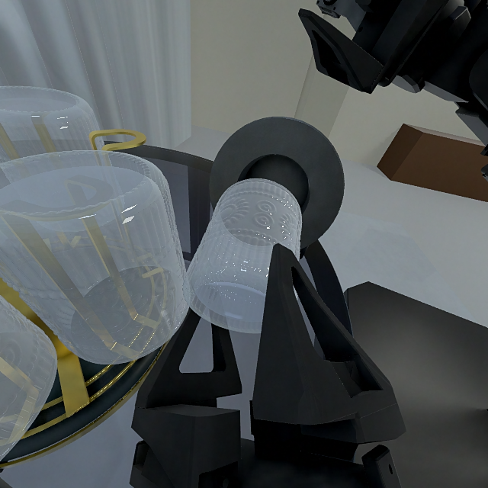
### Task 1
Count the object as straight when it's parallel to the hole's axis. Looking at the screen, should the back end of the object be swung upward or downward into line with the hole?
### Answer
upward
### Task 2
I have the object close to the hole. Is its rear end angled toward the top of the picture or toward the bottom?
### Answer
Bottom
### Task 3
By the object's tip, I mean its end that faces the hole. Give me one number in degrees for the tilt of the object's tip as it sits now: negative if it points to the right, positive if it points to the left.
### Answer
+2°
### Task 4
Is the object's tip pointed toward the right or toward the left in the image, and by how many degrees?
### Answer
Toward the left, 2°
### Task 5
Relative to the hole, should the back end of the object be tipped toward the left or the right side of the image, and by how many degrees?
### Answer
Toward the left side, 2 degrees
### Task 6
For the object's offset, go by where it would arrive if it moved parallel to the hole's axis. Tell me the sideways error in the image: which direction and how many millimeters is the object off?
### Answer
Left, 5.8 mm
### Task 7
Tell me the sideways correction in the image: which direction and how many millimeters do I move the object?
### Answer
Right, 5.8 mm
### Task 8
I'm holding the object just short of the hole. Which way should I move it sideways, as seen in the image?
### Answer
Right.
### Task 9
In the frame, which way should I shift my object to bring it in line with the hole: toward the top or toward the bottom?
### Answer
top
